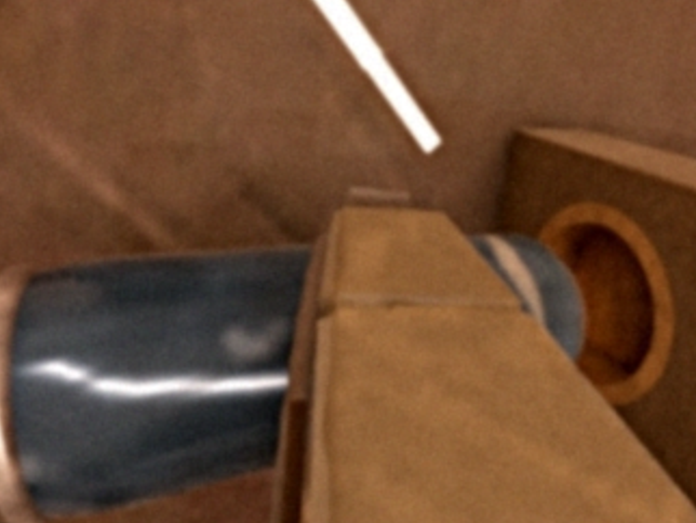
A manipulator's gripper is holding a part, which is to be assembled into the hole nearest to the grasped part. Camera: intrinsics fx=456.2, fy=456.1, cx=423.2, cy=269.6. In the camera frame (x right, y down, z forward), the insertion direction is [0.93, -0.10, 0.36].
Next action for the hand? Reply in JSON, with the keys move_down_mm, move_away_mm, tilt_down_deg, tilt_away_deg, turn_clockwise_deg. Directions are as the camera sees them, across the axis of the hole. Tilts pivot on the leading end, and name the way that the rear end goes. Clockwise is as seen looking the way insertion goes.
{"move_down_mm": -0.2, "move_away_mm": -7.0, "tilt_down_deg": 0, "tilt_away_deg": 6, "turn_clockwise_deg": 0}
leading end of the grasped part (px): (539, 311)
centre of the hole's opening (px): (586, 302)
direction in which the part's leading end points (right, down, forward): [0.89, -0.08, 0.45]
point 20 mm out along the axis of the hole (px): (536, 311)
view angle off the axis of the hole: 50°
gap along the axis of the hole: 13.9 mm
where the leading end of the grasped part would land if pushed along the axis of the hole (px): (572, 305)
